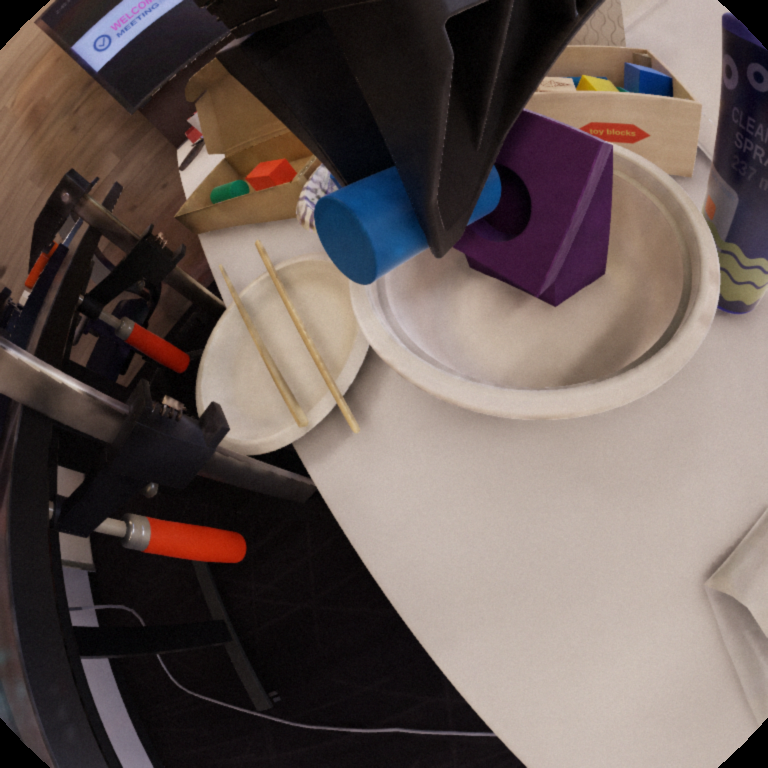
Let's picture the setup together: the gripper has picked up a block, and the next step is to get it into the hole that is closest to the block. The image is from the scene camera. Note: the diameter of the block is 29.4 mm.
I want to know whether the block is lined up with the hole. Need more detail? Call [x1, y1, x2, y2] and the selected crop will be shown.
[270, 30, 540, 300]
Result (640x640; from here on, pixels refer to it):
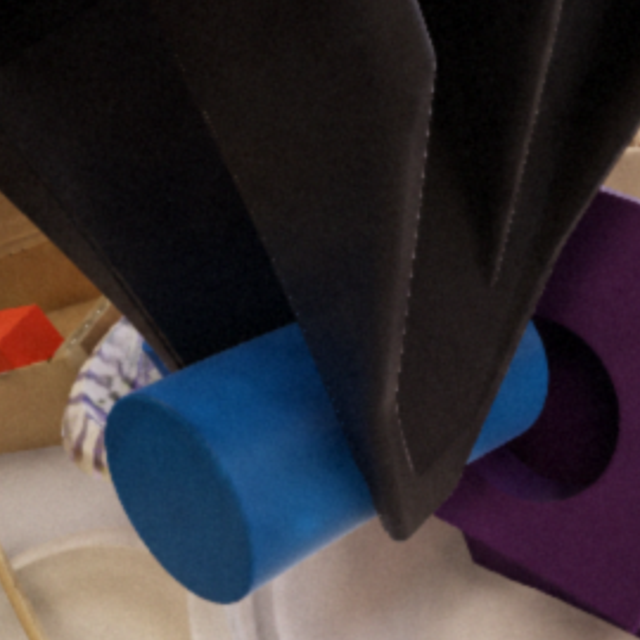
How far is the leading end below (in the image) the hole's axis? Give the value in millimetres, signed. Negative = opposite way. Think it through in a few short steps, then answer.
Leading end at (471, 357), hole at (528, 409)
Gap along the axis ≈ 5.0 mm
Pushed straight in, it lands at (487, 354)
Its miss has a component of 63.5 px toward the top of the picture
Scale that way ≈ 6.0 px/mm
Offset = 63.5 / 6.0 = 10.6 mm
Answer: -10.6
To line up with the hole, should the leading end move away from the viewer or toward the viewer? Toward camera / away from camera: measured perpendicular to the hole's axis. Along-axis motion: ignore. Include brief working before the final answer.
Leading end at (471, 357), hole at (528, 409)
Gap along the axis ≈ 5.0 mm
Pushed straight in, it lands at (487, 354)
Its miss has a component of 22.2 px away from the viewer
Scale that way ≈ 5.24 px/mm
Offset = 22.2 / 5.24 = 4.2 mm
Answer: Toward
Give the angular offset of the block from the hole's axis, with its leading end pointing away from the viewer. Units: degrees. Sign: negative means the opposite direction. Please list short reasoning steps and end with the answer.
Leading end at (471, 357)
50 mm back along its center line: (228, 473)
If it were straight, that would be at (250, 410)
The difference has a component of 49.4 px away from the viewer
At about 5.54 px/mm, that's 49.4 / 5.54 = 8.9 mm
Its rear end leans asin(8.9 / 50) = 10° that way, so its leading end points toward the viewer
Answer: -10
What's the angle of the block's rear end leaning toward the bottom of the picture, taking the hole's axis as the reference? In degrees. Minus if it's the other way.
+7
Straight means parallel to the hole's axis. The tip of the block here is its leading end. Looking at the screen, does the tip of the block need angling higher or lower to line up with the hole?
Lower
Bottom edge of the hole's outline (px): (553, 501)
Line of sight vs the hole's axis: 29 degrees
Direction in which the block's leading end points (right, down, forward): [0.74, -0.60, 0.31]
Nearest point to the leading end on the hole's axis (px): (513, 413)
